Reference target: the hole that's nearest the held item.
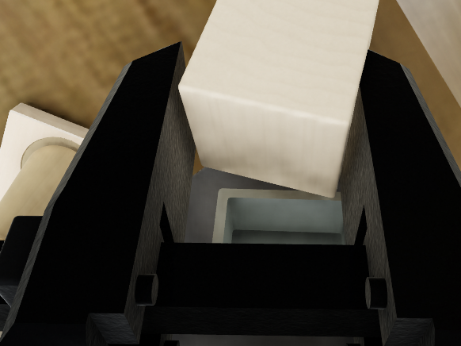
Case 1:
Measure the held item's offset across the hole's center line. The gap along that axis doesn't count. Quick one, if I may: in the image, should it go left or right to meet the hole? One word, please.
right
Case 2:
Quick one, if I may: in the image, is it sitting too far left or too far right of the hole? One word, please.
left
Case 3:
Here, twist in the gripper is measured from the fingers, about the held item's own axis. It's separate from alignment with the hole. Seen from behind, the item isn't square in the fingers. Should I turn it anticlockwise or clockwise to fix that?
anticlockwise
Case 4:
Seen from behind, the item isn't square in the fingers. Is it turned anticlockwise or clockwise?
clockwise
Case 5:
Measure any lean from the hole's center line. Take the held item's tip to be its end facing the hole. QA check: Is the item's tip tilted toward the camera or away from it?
The tip is tilted 7.6° away from the camera.
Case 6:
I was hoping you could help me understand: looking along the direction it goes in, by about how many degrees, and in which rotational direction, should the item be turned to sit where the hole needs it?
13.4° counterclockwise
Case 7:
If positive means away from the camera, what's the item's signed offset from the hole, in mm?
+18 mm
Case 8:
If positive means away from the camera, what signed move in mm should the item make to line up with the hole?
-18 mm
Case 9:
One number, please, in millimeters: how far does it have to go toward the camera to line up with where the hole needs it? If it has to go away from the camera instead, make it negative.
+18 mm
